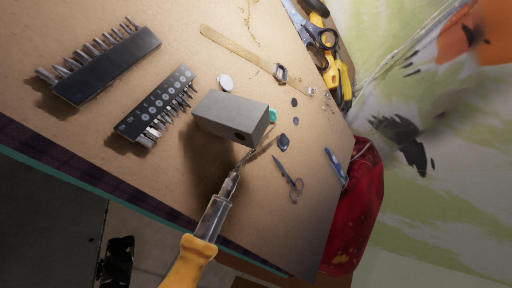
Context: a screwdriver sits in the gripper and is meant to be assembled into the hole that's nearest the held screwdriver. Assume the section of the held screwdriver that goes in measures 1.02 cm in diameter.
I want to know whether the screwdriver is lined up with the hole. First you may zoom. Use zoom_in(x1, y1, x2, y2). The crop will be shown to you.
zoom_in(170, 100, 270, 200)
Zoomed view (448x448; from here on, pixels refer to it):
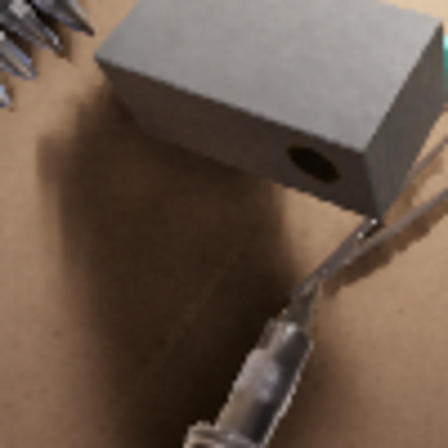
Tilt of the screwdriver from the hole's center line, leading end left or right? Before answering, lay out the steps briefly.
Leading end at (319, 274)
30 mm back along its center line: (256, 403)
If it were straight, that would be at (246, 401)
The difference has a component of 8.8 px right
At about 5.08 px/mm, that's 8.8 / 5.08 = 1.7 mm
Its tail end leans asin(1.7 / 30) = 3° that way, so its leading end points left
Final answer: Left
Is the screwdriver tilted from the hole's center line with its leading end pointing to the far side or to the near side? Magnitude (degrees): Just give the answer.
6 deg to the far side
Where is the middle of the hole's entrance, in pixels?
(313, 164)
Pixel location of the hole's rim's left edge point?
(288, 149)
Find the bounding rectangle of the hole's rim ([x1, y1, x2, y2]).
[287, 145, 338, 182]
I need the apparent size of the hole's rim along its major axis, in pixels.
58
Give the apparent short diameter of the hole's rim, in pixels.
23
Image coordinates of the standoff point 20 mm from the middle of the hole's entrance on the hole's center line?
(262, 245)
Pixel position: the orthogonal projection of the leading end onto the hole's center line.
(276, 223)
